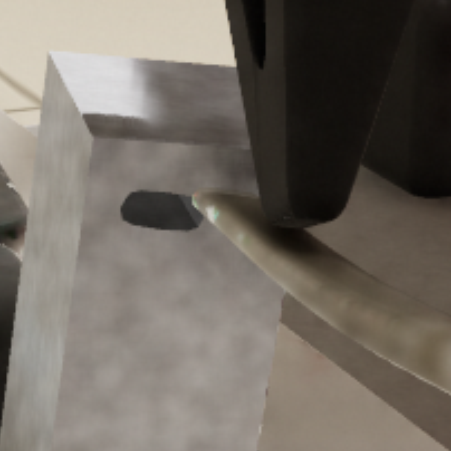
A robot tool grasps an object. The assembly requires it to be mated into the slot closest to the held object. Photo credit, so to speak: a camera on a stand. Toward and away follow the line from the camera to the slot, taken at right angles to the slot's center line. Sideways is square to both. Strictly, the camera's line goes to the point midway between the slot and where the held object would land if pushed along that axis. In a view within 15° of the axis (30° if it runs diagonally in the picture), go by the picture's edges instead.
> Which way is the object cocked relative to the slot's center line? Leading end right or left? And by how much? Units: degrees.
Left, 8°
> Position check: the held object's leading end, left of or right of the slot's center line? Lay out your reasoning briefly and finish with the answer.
Leading end at [224, 200], slot at [162, 211]
Gap along the axis ≈ 2.2 mm
Pushed straight in, it lands at [220, 193]
Its miss has a component of 58.6 px right
Scale that way ≈ 9.27 px/mm
Offset = 58.6 / 9.27 = 6.3 mm
=> Right
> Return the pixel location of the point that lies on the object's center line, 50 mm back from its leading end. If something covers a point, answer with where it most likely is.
[397, 313]
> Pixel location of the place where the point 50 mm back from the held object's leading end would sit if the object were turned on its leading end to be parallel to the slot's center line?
[351, 395]
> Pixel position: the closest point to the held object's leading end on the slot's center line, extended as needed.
[166, 217]
